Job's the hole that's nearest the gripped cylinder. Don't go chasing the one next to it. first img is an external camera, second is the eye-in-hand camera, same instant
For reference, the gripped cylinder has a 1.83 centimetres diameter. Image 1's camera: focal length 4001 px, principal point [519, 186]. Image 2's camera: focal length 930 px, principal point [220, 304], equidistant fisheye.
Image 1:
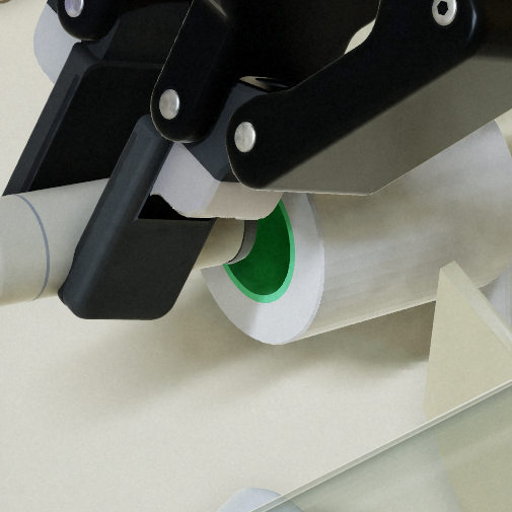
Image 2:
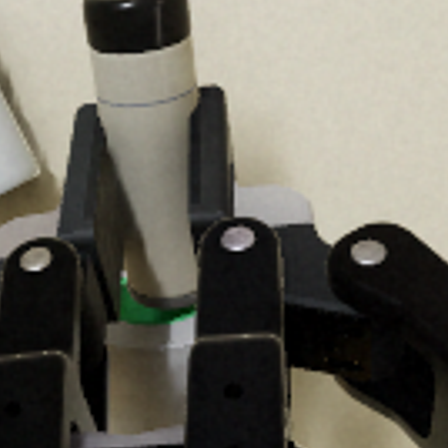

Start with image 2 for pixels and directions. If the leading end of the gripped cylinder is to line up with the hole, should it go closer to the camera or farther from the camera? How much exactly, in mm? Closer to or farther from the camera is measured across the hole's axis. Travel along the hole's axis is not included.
5.0 mm farther
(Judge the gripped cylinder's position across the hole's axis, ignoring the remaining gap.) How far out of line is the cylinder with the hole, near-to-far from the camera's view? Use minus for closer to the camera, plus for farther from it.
-5.0 mm
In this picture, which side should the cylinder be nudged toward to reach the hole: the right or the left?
It should be nudged toward the left.
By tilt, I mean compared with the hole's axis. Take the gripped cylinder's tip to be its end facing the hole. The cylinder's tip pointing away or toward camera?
away
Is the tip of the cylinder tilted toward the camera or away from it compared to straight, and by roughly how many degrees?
Away from the camera, 2°
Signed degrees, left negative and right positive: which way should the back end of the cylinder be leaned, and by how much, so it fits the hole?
-3°
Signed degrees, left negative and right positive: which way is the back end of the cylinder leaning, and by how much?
+3°
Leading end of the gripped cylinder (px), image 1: [229, 210]
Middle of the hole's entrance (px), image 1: [252, 234]
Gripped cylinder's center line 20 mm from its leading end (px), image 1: [131, 227]
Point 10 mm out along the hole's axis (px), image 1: [206, 247]
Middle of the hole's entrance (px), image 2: [165, 292]
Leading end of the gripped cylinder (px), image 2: [173, 284]
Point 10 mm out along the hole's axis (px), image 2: [156, 249]
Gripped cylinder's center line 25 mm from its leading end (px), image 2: [157, 171]
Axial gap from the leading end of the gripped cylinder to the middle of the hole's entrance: 4.3 mm
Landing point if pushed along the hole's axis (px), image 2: [176, 302]
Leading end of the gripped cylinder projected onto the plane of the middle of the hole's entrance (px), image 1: [249, 204]
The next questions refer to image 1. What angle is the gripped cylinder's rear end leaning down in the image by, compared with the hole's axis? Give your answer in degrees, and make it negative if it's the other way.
-4
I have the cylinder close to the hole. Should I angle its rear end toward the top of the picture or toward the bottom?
Bottom
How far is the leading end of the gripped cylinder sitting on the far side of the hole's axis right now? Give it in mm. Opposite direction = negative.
-1.3
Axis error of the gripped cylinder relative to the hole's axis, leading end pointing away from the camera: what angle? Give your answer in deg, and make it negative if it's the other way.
-1
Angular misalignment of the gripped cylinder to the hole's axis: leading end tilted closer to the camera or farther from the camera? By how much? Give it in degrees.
1° closer
